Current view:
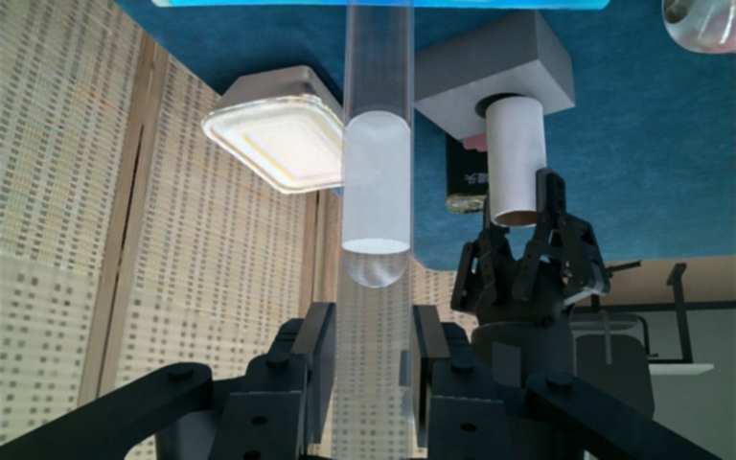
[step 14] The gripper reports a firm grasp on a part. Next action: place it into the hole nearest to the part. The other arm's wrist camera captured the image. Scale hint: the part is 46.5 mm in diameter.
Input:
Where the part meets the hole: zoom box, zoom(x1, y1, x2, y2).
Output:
zoom(430, 60, 610, 240)
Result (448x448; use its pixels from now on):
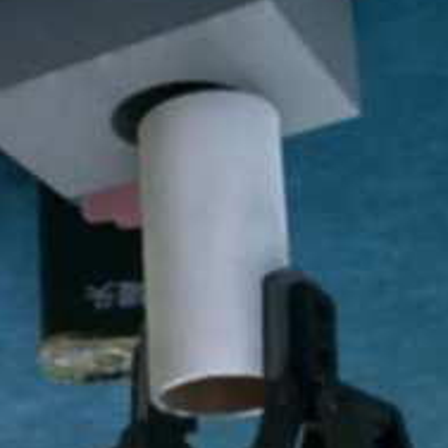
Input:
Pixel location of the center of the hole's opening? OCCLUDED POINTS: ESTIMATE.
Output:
(180, 117)
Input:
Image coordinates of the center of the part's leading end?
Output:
(207, 126)
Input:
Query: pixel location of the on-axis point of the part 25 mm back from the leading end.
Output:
(211, 192)
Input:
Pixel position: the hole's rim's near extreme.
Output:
(178, 81)
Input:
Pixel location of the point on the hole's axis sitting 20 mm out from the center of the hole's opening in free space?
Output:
(183, 170)
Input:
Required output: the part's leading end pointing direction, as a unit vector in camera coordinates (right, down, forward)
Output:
[0.02, -0.95, 0.30]
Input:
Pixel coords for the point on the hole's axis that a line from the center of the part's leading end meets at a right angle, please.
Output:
(181, 121)
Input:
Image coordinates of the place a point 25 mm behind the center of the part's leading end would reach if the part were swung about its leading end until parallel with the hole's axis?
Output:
(211, 193)
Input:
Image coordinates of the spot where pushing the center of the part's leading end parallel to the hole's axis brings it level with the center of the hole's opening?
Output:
(207, 121)
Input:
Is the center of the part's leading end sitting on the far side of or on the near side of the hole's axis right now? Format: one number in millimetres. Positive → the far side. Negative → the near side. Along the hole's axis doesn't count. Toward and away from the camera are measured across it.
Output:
+4.8
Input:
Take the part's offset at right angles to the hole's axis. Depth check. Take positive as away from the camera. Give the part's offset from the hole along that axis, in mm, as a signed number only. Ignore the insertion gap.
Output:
+4.8
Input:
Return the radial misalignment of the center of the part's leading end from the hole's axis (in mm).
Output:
9.9 mm
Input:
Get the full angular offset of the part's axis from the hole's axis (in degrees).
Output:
0 deg
